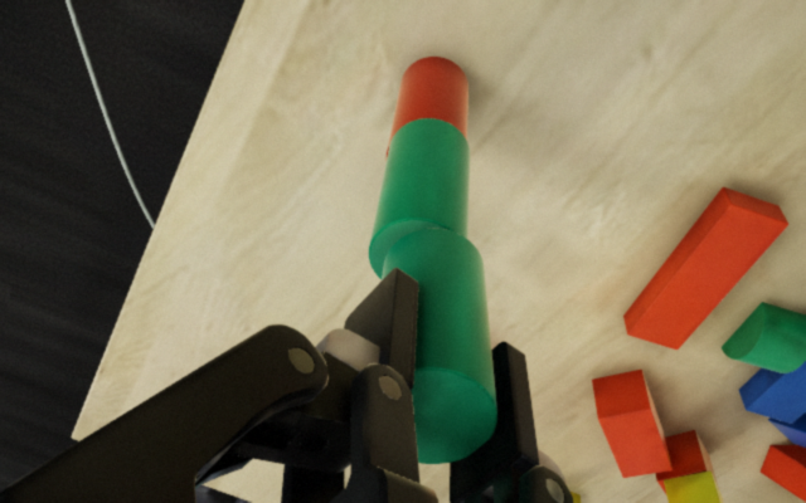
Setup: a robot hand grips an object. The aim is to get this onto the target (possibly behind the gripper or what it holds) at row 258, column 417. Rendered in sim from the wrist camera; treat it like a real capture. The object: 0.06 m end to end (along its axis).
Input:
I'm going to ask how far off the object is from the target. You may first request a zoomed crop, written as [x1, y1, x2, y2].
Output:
[210, 73, 640, 503]
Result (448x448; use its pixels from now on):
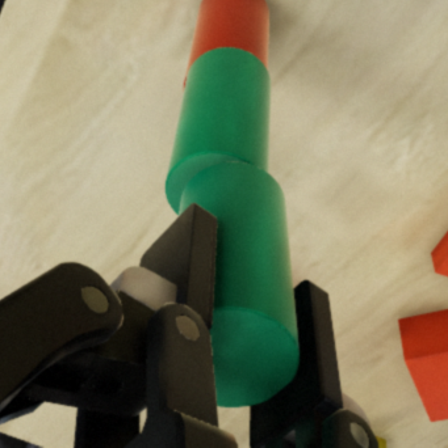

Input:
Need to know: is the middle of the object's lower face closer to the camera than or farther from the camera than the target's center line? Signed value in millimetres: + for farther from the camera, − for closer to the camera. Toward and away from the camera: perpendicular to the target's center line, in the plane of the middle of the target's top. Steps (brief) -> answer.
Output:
Leading end at x=233, y=206, target at x=216, y=193
Gap along the axis ≈ 3.9 mm
Pushed straight on, it lands at x=233, y=197
Its miss has a component of 1.9 px farther from the camera
Scale that way ≈ 2.68 px/mm
Offset = 1.9 / 2.68 = 0.7 mm
Answer: 0.7

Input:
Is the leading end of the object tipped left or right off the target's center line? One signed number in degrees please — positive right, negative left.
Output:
-2

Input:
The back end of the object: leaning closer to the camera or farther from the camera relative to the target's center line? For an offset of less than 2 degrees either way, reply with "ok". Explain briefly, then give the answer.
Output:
If it were straight, the object would be seen about 41° from end-on
It's seen about 33° from end-on
Its back end leans 41 - 33 = 8° closer to the camera, so its leading end points farther from the camera
Answer: Closer
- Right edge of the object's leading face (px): x=285, y=210
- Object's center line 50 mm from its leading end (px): x=230, y=329
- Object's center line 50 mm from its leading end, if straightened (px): x=221, y=349
